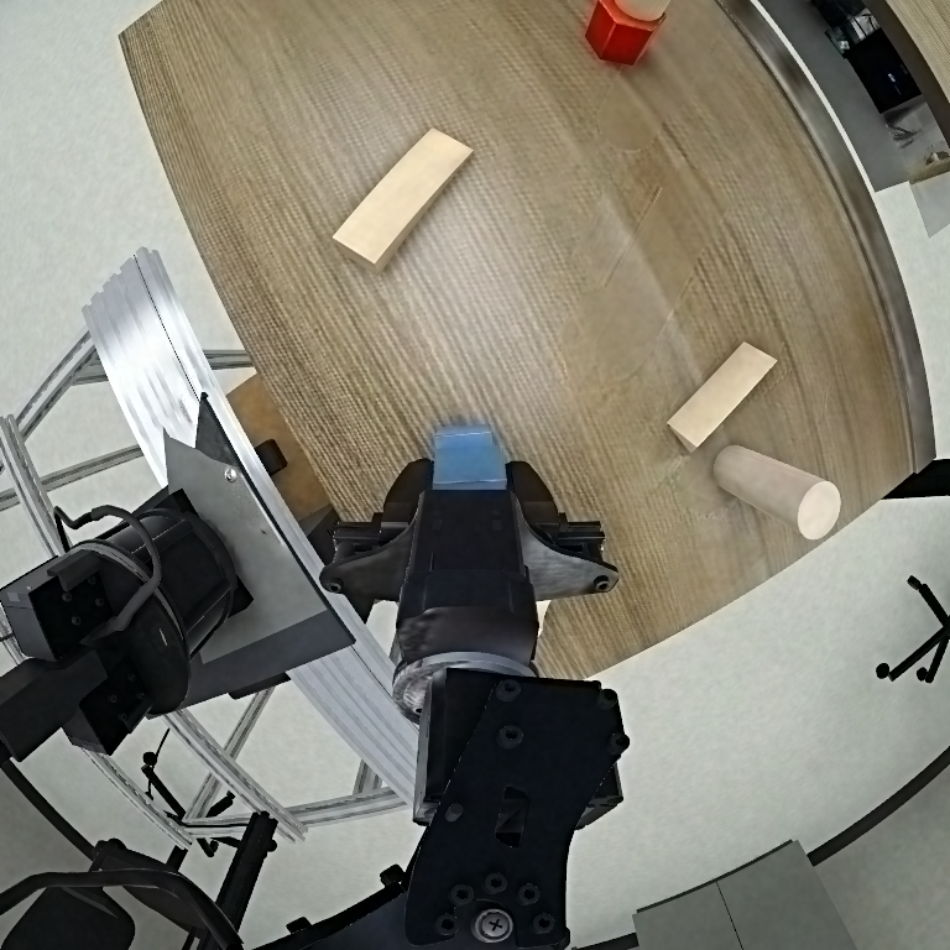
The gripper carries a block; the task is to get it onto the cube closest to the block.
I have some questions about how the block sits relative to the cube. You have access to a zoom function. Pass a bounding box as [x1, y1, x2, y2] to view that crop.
[390, 410, 520, 540]
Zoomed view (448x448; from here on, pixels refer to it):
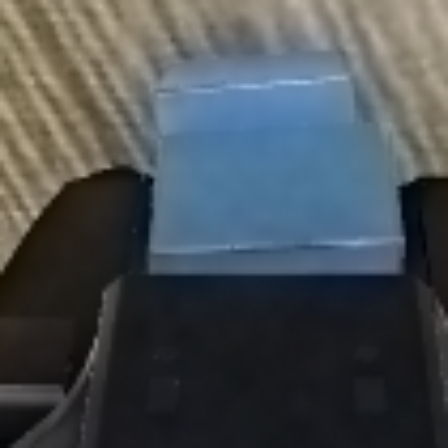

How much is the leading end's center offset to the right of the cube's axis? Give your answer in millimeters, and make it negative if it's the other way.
2.7

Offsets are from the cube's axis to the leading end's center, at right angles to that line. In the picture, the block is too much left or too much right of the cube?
Too much right

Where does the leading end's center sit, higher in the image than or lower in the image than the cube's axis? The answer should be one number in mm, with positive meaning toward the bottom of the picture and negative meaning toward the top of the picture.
0.5

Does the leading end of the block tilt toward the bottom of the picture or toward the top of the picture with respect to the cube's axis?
Up

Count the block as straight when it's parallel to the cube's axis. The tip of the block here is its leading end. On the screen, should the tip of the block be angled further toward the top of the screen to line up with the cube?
No

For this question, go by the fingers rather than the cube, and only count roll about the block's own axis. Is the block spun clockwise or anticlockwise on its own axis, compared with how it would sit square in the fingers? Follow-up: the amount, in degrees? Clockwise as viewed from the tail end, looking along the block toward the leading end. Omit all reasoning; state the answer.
Anticlockwise, 3°

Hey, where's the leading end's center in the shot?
(279, 221)

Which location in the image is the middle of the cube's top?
(262, 182)

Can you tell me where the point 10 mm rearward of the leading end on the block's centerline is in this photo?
(279, 260)

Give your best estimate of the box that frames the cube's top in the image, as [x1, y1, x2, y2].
[150, 70, 371, 289]

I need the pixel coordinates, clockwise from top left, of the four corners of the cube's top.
(150, 89), (353, 70), (371, 272), (173, 289)

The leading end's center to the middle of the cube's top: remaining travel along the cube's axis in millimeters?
Hard to tell when looking along the axis: roughly 11 to 35 mm. A look from the side would settle it.

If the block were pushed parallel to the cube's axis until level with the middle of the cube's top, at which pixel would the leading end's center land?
(280, 185)

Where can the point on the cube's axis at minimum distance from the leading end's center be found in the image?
(258, 217)

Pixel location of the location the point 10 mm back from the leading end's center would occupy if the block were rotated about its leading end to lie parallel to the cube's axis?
(278, 239)
